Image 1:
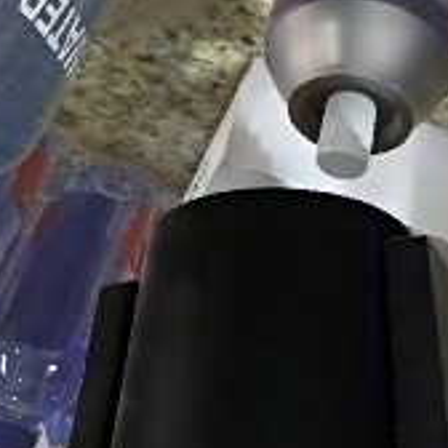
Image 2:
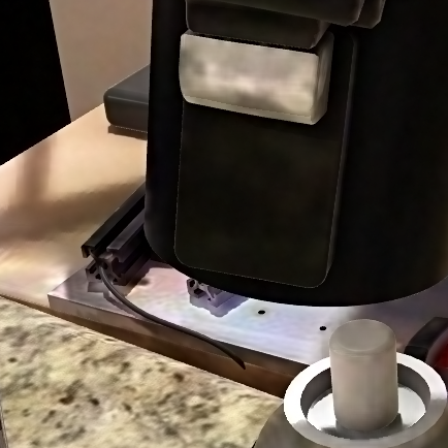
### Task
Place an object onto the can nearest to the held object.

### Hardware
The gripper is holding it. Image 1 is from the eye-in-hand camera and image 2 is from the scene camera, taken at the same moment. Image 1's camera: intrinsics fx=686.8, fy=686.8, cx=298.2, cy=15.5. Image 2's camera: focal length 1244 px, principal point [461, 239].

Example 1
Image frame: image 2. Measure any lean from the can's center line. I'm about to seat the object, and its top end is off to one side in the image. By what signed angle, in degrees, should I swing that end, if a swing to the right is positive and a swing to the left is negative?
-9°
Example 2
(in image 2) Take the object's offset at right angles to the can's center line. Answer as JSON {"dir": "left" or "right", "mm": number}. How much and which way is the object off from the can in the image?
{"dir": "left", "mm": 8.5}
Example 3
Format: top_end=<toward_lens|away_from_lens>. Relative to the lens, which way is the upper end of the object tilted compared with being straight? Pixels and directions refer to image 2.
top_end=away_from_lens
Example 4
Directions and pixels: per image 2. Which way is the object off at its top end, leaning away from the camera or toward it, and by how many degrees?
Away from the camera, 5°
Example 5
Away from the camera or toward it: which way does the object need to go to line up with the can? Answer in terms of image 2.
away
